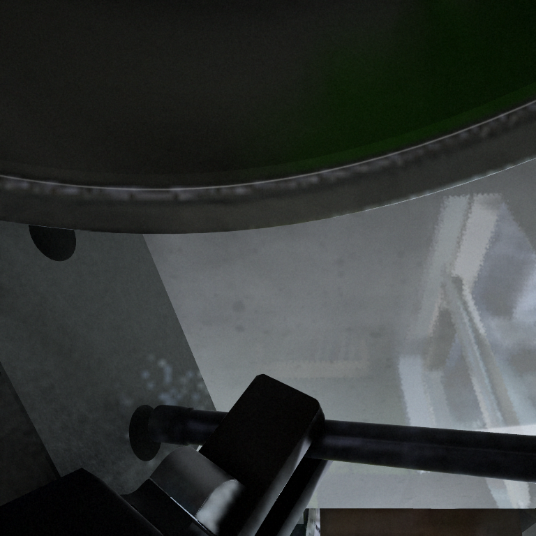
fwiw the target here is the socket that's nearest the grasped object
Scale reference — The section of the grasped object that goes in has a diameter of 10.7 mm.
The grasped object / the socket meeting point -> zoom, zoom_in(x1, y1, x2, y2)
zoom_in(100, 350, 220, 470)
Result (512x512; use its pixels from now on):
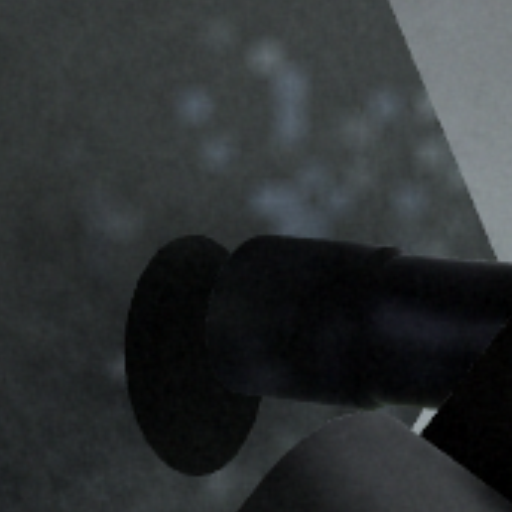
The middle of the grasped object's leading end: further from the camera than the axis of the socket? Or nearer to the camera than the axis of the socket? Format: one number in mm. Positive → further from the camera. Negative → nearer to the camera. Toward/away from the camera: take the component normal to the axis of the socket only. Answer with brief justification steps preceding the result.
Leading end at [249, 312], socket at [198, 352]
Gap along the axis ≈ 2.9 mm
Pushed straight in, it lands at [215, 318]
Its miss has a component of 20.5 px further from the camera
Scale that way ≈ 8.72 px/mm
Offset = 20.5 / 8.72 = 2.4 mm
=> 2.4
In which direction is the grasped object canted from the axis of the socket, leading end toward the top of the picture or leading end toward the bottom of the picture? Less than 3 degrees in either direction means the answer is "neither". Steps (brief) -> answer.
Leading end at [249, 312]
10 mm back along its center line: [370, 324]
If it were straight, that would be at [370, 289]
The difference has a component of 34.5 px toward the bottom of the picture
At about 15.15 px/mm, that's 34.5 / 15.15 = 2.3 mm
Its rear end leans asin(2.3 / 10) = 13° that way, so its leading end points toward the top of the picture
=> Up
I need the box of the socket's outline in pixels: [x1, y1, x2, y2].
[124, 234, 265, 476]
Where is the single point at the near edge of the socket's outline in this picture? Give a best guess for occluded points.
[124, 367]
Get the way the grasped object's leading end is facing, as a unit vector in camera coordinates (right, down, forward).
[-0.93, 0.04, 0.37]
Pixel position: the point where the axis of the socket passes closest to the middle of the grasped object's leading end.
[232, 346]
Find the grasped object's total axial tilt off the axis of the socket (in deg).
13
